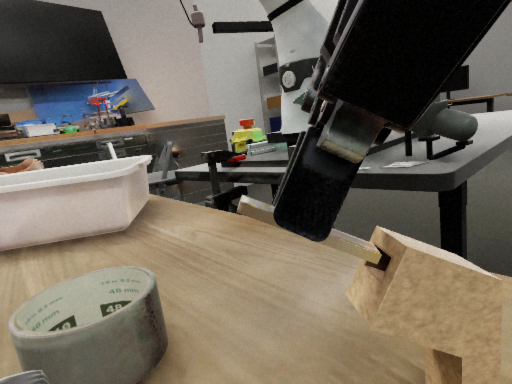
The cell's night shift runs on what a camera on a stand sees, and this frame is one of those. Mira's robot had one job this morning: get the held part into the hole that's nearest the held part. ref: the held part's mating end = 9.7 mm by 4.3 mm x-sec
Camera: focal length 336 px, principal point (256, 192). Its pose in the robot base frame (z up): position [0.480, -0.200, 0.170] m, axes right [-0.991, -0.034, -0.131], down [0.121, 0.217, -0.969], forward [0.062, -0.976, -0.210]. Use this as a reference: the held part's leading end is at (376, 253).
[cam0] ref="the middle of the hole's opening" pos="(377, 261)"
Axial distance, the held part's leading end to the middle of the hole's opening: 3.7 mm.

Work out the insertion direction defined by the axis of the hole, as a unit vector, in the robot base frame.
[-0.87, -0.11, -0.48]
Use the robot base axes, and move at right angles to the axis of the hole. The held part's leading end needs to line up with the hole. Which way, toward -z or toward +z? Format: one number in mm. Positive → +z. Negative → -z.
-3
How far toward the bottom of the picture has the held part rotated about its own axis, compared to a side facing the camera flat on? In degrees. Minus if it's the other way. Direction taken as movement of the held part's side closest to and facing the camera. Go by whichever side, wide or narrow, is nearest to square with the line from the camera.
20.3
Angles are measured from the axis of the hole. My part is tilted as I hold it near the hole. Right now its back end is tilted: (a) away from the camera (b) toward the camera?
a
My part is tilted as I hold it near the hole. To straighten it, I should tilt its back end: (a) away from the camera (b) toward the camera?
b
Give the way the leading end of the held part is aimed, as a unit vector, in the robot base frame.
[-0.88, 0.01, -0.47]
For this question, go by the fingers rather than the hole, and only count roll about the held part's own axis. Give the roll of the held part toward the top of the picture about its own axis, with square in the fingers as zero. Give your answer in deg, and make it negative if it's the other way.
-7.6
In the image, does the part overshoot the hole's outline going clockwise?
Yes.
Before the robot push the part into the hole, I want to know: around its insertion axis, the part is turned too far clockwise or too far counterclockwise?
Too far clockwise
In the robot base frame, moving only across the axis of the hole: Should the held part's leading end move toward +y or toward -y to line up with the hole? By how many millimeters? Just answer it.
-y, 3 mm
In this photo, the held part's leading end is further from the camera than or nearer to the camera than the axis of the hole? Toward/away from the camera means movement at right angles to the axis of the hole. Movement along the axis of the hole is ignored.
Nearer
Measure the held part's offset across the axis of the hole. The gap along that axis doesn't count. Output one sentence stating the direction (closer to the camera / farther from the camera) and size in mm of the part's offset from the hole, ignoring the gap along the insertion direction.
The part is 4 mm closer to the camera.
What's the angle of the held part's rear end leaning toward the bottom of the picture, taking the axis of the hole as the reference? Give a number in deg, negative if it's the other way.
-1.1
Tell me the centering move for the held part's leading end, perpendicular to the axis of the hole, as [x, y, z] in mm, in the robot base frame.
[2.0, -2.8, -3.0]
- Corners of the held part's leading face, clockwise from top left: (375, 244), (382, 254), (377, 264), (370, 253)
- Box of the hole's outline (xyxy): [364, 243, 391, 280]
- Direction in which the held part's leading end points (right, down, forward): [0.94, 0.35, 0.03]
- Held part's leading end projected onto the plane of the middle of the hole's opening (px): (384, 256)
